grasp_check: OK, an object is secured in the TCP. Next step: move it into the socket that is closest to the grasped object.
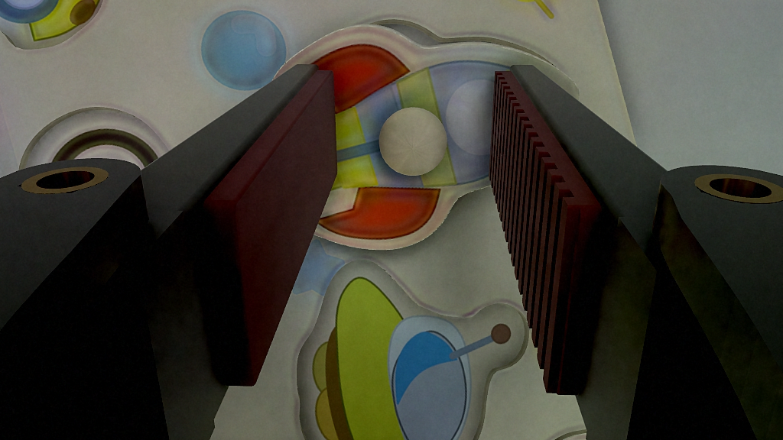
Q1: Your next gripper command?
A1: Tilt the object's rear end 11° right and 22° up in the image, pivoting on its leading end. Move the object 9.1 mm right and 8.5 mm up in the image. Then slide it straight in.
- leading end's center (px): [399, 134]
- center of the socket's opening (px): [423, 113]
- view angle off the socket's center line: 16°
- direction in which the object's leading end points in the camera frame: [0.05, -0.35, 0.94]
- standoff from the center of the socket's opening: 20.0 mm
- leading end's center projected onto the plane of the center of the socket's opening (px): [386, 147]
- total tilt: 25°
